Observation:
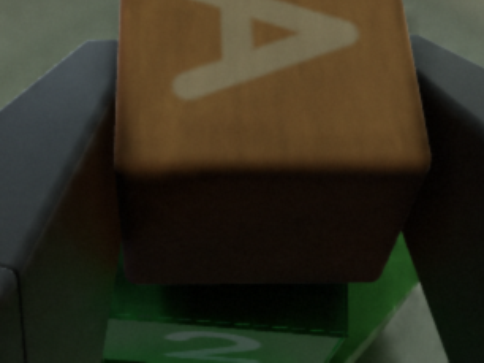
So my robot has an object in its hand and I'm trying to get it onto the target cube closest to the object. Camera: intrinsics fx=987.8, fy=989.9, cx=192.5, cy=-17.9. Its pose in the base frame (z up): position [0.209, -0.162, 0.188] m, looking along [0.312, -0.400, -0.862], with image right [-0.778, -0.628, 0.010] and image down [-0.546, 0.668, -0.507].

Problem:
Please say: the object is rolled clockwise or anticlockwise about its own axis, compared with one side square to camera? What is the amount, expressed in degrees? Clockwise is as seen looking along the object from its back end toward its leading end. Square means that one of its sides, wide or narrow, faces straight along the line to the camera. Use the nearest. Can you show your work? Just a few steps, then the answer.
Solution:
Across its leading end, its midline runs from (127, 171) to (365, 169)
Square to the camera, that would run from (129, 152) to (366, 188)
So it's rolled about 10° anticlockwise
Answer: anticlockwise, 10 deg

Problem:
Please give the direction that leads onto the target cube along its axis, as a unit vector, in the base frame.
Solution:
[0.00, 0.00, -1.00]

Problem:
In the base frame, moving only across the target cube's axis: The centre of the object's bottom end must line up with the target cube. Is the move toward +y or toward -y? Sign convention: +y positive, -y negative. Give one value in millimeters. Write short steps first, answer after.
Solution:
Move to the right ≈ -2.5 mm, along [-0.87, -0.50, 0.00]
Move away from the viewer ≈ -2.9 mm, along [0.50, -0.87, 0.00]
y: -2.5 × -0.5 + -2.9 × -0.87 = 3.8 mm
Answer: +3.8

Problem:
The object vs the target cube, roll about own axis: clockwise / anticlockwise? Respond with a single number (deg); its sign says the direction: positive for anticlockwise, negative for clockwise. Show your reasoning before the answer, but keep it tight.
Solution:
Across its leading end, its midline runs from (127, 171) to (365, 169)
Matched to the target cube, that would run from (128, 161) to (366, 179)
So it's rolled about 5° anticlockwise
Answer: +5

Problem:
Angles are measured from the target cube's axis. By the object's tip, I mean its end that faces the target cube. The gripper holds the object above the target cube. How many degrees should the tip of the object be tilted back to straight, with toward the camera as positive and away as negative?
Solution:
-7°

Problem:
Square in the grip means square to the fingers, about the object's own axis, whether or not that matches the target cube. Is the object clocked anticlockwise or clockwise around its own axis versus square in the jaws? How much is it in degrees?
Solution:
clockwise, 1 deg

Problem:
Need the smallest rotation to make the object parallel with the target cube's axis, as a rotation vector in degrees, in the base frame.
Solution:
[-6, -4, 0]

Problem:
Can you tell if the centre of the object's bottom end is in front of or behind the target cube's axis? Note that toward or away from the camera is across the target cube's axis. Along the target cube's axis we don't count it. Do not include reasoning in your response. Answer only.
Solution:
behind

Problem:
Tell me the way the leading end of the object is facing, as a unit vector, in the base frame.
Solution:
[-0.07, 0.11, -0.99]
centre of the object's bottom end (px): (246, 170)
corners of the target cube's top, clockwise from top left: (112, 73), (348, 91), (349, 339), (81, 317)
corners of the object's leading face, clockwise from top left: (129, 69), (351, 69), (381, 286), (124, 288)
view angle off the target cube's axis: 18 deg
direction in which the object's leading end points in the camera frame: [-0.02, 0.61, 0.79]
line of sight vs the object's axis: 27 deg
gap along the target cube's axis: 2.7 mm
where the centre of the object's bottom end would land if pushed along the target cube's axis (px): (245, 177)
